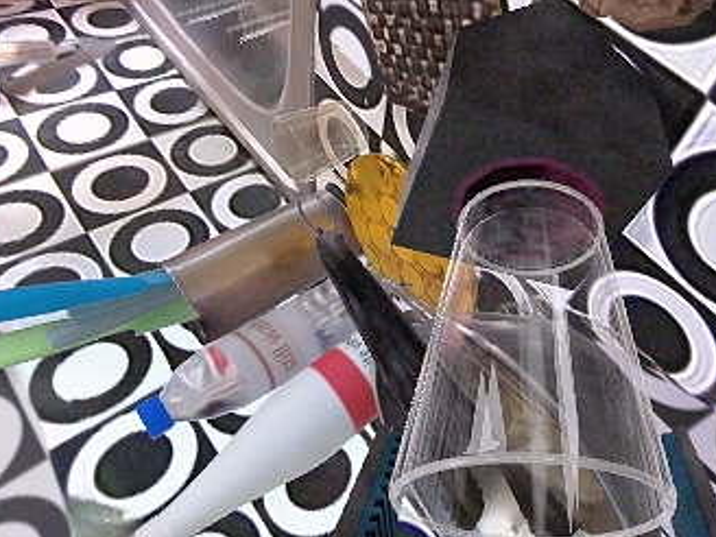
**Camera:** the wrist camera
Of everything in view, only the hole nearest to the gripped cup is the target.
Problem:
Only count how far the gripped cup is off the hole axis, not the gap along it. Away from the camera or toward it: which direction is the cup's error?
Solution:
Toward the camera.
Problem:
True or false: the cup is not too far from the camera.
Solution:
True
